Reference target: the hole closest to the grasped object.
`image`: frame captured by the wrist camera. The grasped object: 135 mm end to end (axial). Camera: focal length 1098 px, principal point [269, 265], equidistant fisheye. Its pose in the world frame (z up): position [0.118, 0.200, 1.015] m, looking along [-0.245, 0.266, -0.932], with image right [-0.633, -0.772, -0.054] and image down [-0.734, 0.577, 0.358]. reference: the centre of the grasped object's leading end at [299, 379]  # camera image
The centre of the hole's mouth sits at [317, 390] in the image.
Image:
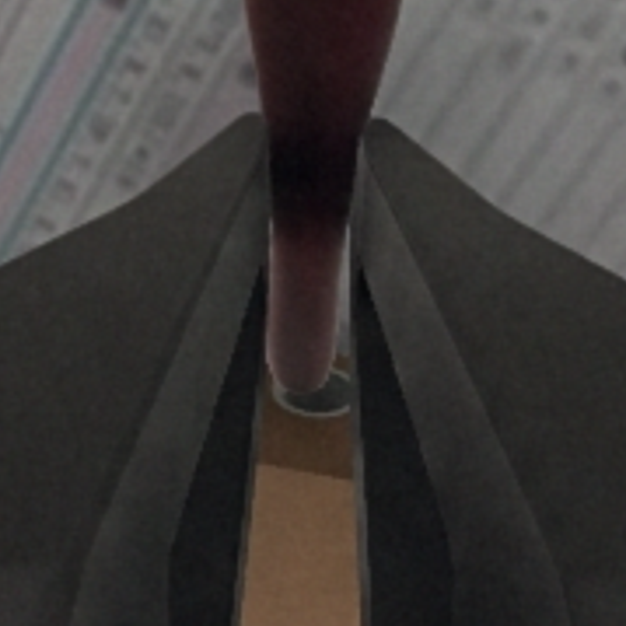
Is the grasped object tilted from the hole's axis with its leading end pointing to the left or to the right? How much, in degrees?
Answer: left, 0.8 deg
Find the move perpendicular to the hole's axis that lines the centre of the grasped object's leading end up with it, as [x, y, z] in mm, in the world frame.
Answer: [-1.6, -2.0, -0.1]
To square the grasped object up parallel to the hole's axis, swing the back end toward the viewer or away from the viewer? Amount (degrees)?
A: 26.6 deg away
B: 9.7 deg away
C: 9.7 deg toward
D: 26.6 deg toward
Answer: A
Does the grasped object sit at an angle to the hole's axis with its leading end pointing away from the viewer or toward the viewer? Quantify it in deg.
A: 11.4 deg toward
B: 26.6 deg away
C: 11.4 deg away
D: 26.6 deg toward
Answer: B
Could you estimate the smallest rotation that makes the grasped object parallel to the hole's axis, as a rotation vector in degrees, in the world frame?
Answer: [17, 20, 1]
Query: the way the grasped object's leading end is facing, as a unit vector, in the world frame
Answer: [-0.55, 0.49, -0.68]
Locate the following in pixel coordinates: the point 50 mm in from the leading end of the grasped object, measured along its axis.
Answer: [310, 201]
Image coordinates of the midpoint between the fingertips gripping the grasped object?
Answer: [311, 172]
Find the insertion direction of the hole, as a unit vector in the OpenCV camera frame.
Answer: [-0.01, 0.80, 0.61]
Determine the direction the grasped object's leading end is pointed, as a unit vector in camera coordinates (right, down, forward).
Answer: [0.00, 0.44, 0.90]
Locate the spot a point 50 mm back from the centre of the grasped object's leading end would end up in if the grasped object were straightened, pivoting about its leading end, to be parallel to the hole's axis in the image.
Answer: [310, 52]
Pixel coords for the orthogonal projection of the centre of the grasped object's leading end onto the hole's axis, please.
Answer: [317, 379]
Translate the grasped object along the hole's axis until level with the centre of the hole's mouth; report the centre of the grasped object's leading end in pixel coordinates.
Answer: [298, 390]
